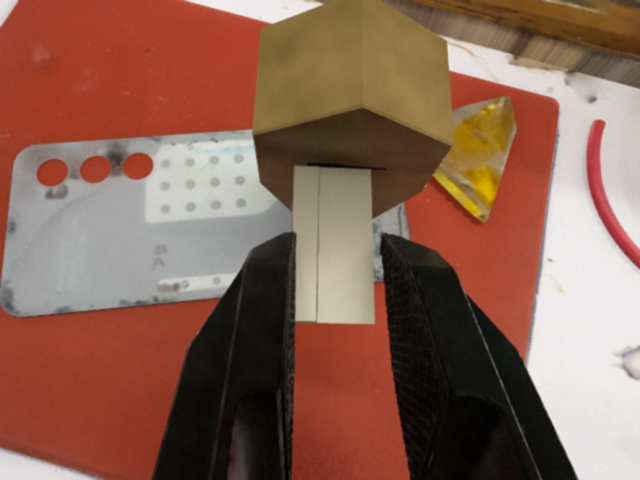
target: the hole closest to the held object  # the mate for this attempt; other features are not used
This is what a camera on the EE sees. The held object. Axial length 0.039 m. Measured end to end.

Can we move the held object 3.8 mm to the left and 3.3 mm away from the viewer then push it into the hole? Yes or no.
No. That move goes the wrong way. Move the held object 3.8 mm to the right and 3.3 mm away from the viewer. Then guide it straight in.
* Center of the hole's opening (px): [347, 167]
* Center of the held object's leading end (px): [332, 168]
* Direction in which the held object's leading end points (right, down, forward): [0.02, -0.94, 0.33]
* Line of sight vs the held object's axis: 61 deg
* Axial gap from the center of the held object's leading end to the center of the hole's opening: 1.9 mm
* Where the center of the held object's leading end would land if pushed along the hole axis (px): [332, 161]
